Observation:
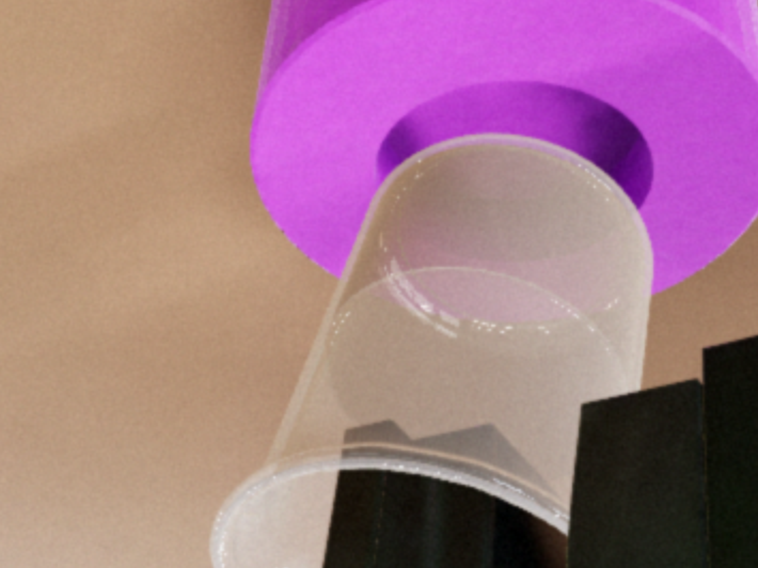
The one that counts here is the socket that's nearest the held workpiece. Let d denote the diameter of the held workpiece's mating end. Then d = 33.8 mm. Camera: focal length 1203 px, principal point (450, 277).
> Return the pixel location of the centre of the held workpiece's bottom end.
(510, 239)

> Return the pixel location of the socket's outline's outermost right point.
(652, 178)

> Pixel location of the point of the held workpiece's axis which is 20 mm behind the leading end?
(480, 358)

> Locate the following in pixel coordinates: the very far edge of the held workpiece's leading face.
(506, 336)

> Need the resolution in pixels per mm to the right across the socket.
8.0

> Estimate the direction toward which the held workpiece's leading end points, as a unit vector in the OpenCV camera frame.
[0.20, -0.65, 0.73]

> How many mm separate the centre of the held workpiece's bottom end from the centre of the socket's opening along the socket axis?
11.1 mm

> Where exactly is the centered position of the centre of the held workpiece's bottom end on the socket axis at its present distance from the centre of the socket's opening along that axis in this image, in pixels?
(513, 250)

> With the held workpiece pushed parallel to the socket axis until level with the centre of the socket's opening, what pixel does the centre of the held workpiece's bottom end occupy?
(510, 168)

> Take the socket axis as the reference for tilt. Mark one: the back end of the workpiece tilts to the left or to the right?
left

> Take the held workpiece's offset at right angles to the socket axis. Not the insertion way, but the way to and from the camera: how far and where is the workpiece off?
2.2 mm too close to the camera

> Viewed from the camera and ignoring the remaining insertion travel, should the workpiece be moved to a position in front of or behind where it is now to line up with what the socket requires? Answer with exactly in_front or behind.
behind

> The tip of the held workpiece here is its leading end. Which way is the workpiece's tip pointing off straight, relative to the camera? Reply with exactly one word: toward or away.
away

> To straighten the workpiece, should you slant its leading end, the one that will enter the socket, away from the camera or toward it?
toward
